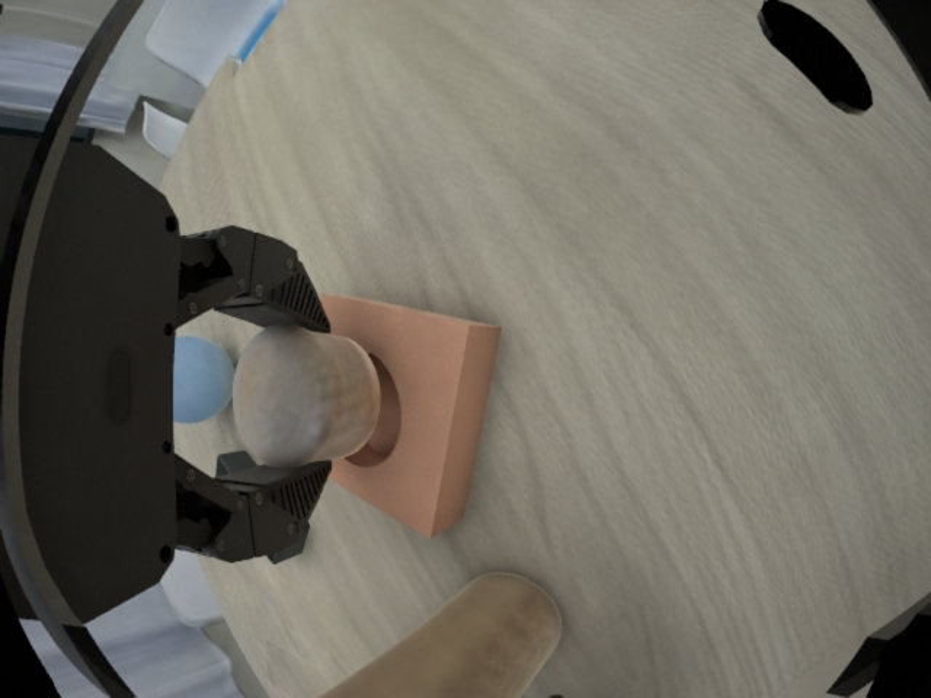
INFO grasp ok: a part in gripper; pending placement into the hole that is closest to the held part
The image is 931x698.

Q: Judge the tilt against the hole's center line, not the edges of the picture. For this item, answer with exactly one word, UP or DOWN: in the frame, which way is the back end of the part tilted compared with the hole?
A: UP
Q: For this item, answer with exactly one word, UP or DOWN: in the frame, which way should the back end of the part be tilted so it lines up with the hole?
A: DOWN
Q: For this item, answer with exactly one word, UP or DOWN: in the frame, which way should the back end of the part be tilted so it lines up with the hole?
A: DOWN
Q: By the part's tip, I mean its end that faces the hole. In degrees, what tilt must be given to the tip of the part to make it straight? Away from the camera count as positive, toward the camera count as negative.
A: -9°
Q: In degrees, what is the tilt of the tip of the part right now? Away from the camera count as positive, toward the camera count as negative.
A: +9°
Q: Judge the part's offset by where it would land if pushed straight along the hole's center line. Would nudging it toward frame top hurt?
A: Yes
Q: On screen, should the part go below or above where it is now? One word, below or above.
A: below
